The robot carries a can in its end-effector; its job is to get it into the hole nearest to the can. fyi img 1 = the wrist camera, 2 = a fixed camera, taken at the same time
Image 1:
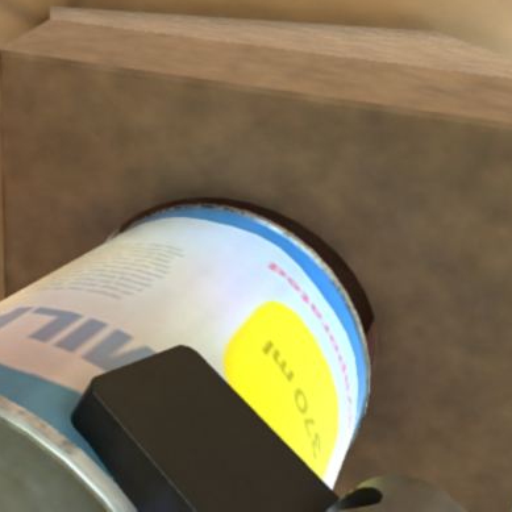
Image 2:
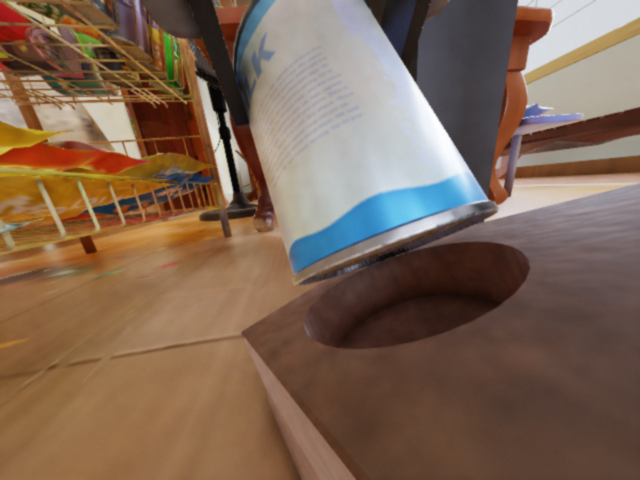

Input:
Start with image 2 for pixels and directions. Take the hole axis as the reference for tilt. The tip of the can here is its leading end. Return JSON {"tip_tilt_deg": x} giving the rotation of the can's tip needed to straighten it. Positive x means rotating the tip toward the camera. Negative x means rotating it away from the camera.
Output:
{"tip_tilt_deg": -15.0}
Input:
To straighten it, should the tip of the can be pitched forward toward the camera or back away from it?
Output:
The tip should be pitched back away from the camera.
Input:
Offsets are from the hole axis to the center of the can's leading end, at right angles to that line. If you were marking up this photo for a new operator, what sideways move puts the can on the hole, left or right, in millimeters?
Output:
Left, 0.9 mm
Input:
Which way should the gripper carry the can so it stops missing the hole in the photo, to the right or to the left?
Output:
It should carry it to the left.
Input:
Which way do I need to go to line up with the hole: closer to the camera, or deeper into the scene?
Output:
Closer to the camera.
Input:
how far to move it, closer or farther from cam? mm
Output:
closer, 1.0 mm
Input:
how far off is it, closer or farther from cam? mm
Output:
farther, 1.0 mm
